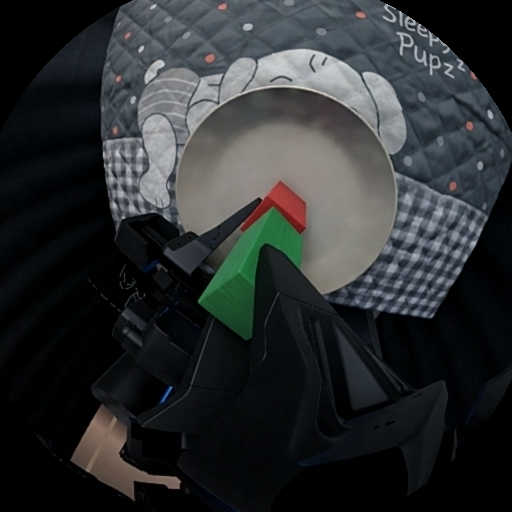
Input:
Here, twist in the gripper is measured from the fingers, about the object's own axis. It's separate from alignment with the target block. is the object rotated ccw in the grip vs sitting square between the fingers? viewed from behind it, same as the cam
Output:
no
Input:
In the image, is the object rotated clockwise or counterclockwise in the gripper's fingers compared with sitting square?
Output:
clockwise
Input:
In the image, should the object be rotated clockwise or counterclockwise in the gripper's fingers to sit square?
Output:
counterclockwise
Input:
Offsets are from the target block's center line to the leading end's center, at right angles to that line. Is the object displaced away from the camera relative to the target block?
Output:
Yes
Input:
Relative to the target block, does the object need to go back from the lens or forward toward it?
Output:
Forward toward the lens, 3 mm.
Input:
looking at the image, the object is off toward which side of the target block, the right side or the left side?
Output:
the right side
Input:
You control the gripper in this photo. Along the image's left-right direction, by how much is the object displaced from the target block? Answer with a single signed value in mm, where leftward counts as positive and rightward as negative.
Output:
-2 mm
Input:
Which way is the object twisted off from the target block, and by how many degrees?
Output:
Clockwise, 7.1°
